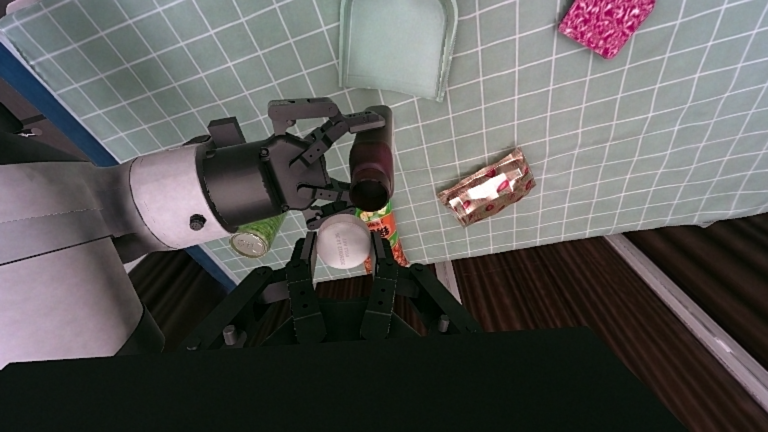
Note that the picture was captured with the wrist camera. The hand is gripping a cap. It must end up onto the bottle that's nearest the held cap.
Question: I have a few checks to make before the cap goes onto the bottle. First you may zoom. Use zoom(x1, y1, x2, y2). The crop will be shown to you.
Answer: zoom(280, 160, 410, 290)
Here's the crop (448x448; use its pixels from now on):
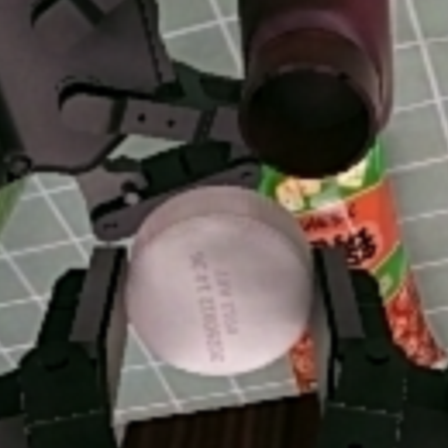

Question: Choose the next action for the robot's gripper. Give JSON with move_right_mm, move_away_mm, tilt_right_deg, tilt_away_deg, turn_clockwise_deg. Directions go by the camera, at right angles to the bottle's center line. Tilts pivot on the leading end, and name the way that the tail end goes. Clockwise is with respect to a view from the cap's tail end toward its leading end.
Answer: {"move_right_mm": 14.4, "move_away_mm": -19.9, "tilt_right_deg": -6, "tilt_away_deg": 12, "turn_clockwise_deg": 0}

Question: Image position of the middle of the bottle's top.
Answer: [307, 124]

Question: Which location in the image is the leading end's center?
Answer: [222, 264]

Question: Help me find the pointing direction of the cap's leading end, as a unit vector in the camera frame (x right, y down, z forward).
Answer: [-0.12, -0.46, 0.88]

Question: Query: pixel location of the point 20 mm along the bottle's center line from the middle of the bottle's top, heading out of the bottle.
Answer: [301, 172]

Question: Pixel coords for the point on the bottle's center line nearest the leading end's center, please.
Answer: [297, 209]

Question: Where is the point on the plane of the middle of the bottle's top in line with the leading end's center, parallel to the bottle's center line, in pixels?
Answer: [241, 177]
